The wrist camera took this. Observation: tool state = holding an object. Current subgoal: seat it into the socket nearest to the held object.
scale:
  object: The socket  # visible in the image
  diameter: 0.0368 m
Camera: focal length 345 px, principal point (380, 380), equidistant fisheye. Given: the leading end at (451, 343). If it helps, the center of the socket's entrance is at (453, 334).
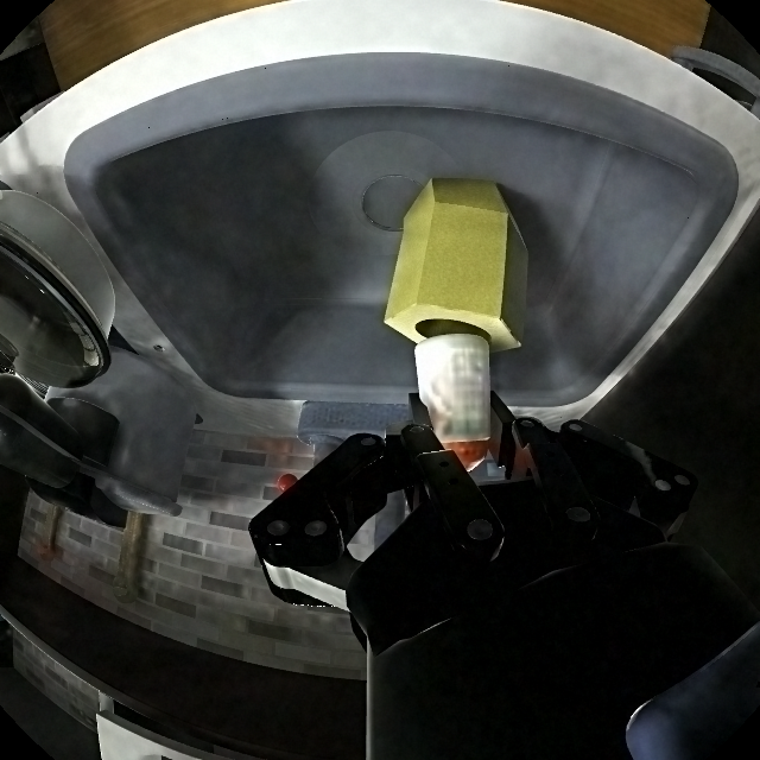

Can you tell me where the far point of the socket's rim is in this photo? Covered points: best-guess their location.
(451, 345)
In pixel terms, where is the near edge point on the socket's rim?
(455, 320)
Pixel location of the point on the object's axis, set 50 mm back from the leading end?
(457, 449)
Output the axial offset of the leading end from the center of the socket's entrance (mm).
4 mm
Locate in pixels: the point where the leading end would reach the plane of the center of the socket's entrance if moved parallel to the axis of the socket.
(452, 335)
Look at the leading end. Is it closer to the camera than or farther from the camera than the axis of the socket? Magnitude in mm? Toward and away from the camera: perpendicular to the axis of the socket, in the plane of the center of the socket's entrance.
Farther, 2 mm
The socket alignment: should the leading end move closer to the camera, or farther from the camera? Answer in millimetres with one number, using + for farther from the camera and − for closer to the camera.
-2
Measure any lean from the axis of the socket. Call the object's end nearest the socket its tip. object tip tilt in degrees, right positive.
-14
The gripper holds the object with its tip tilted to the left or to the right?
The tip is tilted to the left.
